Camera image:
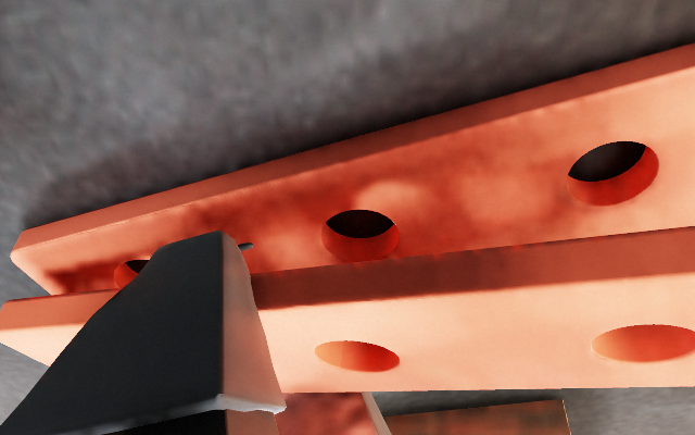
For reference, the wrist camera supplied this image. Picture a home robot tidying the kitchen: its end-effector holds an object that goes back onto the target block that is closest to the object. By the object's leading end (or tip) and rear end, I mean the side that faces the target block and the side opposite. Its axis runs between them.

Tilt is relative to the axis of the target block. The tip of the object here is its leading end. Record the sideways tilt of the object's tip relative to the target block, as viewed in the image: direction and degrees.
Right, 5°

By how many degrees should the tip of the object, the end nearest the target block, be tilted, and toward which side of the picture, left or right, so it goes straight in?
5° to the left

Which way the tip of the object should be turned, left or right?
It should be turned to the left.

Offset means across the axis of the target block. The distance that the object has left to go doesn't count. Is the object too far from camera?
Yes

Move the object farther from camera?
No

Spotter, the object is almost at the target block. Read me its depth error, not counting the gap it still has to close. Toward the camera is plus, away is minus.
-1.7 mm

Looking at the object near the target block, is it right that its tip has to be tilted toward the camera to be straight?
No

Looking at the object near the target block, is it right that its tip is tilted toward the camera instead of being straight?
Yes
